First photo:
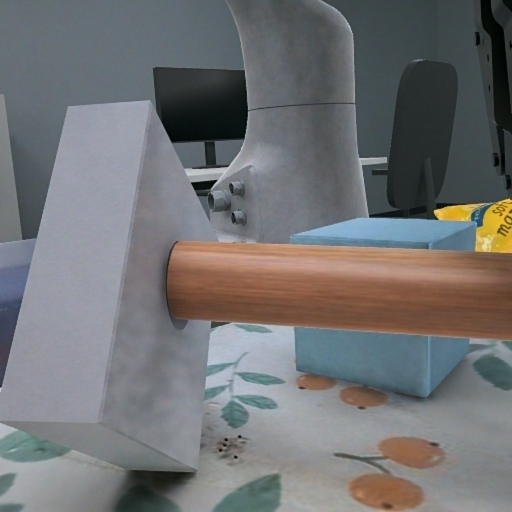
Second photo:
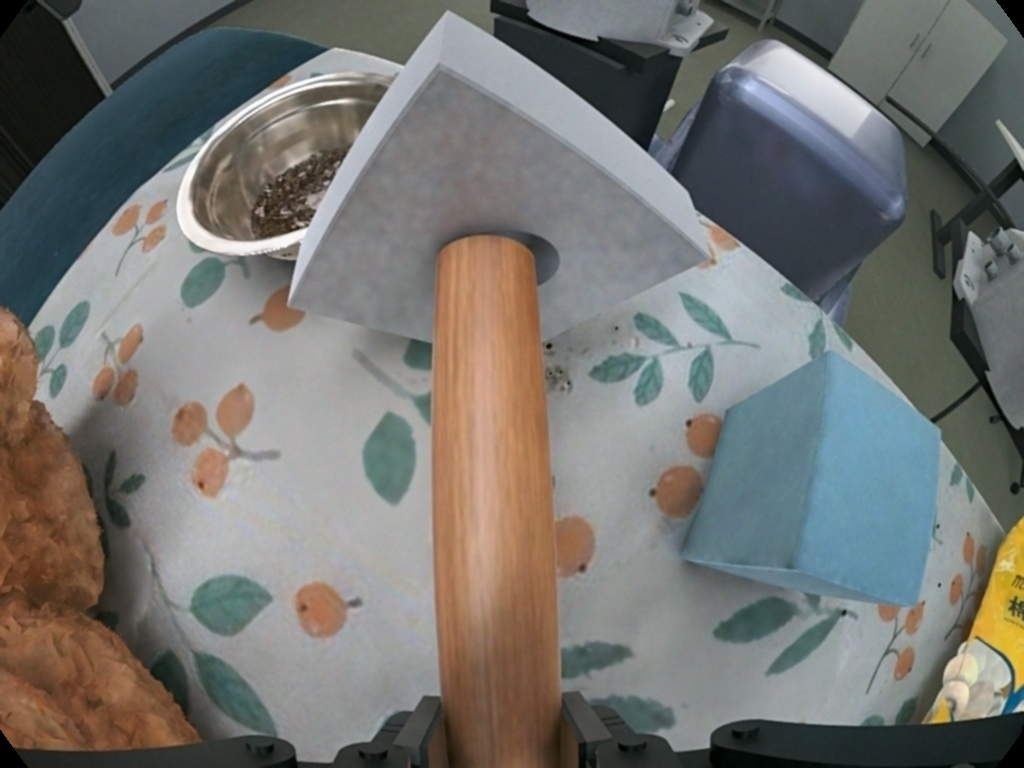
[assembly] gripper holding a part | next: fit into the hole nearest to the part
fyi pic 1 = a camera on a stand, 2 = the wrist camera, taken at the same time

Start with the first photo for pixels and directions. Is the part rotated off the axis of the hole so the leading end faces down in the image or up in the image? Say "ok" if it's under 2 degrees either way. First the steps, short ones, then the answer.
Leading end at (178, 279)
50 mm back along its center line: (332, 288)
If it were straight, that would be at (332, 276)
The difference has a component of 11.7 px down in the image
At about 3.2 px/mm, that's 11.7 / 3.2 = 3.7 mm
Its back end leans asin(3.7 / 50) = 4° that way, so its leading end points up in the image
Answer: Up
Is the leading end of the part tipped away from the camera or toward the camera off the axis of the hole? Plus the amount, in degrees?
0 degrees
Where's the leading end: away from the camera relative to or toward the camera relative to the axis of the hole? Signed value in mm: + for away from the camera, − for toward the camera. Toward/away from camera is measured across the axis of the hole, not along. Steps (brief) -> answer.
The first photo: leading end at (178, 279), hole at (180, 285)
The second photo: leading end at (485, 262), hole at (503, 265)
Let g be the gap along the axis, d the offset away from the first photo's camera, and s the offset downward in the first photo
s ≈ -1.9 mm
In the first photo it looks -0.6 mm out along the axis: 0.96 g + 0.3 d = -0.6
In the second photo it looks -4.6 mm across the axis (right is positive): 0.96 d - 0.28 s = -4.6
Solving: g = 1.0 mm, d = -5.3 mm
Answer: -5.3
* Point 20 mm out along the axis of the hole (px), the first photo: (238, 284)
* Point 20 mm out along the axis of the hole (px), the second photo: (506, 331)
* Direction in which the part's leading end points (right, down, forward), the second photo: [-0.04, -0.97, 0.26]
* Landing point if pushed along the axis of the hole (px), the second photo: (485, 258)
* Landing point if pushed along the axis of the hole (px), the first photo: (175, 279)
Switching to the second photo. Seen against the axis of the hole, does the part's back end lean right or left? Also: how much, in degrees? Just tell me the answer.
1 degree left
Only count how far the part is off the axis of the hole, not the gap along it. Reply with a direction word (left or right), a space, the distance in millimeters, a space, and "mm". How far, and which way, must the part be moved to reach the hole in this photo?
right 4.7 mm
